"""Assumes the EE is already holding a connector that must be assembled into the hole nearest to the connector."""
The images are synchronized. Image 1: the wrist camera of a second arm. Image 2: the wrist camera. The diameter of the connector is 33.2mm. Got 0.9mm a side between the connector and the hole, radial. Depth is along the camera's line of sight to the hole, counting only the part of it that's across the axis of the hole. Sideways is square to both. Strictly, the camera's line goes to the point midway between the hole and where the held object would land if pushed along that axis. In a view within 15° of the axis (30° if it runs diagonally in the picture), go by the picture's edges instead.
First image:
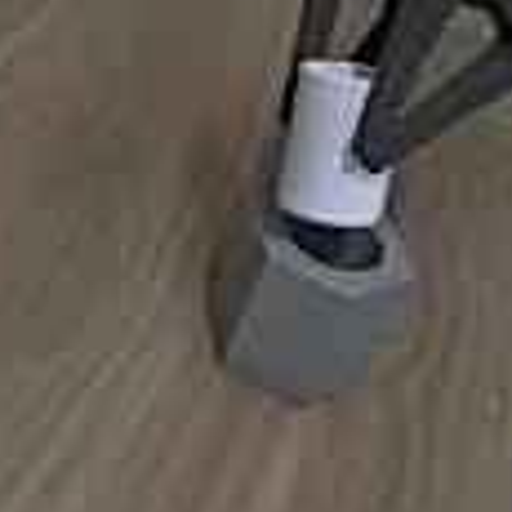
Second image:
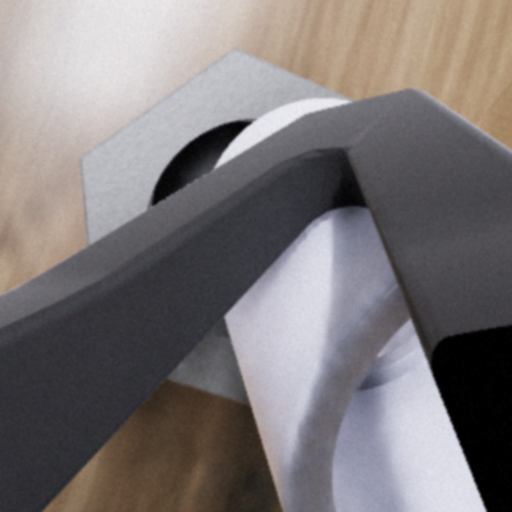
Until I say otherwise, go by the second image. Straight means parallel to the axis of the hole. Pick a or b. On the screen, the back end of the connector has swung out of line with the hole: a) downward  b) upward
a

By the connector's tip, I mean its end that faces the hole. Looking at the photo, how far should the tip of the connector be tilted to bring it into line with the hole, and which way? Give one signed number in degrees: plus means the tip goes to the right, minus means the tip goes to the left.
6°

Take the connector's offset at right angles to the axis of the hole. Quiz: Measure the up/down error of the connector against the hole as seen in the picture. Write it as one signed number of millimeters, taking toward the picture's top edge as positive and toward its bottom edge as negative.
+5 mm

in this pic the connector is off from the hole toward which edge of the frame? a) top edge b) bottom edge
a

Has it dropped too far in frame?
No

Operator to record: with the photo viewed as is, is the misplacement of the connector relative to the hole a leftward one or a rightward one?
Rightward

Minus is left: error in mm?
7 mm

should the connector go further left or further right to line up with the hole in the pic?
further left
